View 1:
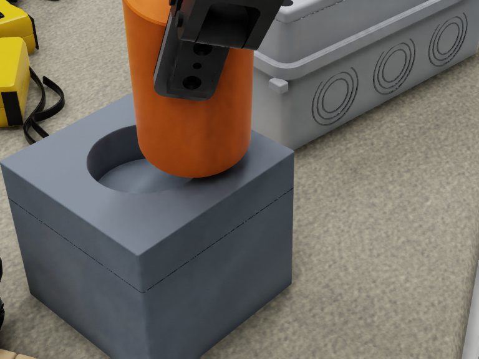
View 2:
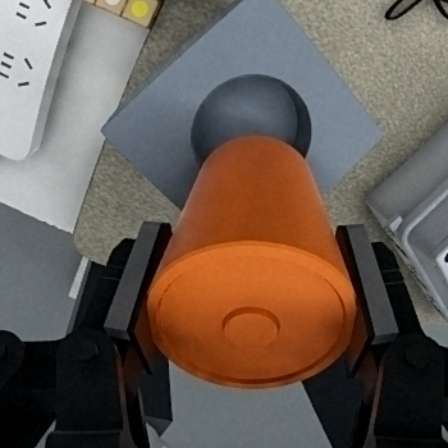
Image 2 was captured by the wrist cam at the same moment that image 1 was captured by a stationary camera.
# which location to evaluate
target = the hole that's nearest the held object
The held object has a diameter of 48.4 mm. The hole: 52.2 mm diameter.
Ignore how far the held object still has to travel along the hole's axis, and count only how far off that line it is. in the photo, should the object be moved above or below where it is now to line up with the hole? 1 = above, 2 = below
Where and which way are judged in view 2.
1
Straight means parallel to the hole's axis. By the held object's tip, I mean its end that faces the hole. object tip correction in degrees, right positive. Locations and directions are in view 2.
-13
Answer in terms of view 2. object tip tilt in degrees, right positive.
13
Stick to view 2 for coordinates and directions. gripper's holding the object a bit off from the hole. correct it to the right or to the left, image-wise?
to the right
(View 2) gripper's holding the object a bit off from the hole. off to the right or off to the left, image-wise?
to the left
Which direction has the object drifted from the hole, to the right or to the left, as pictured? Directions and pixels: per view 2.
It has drifted to the left.
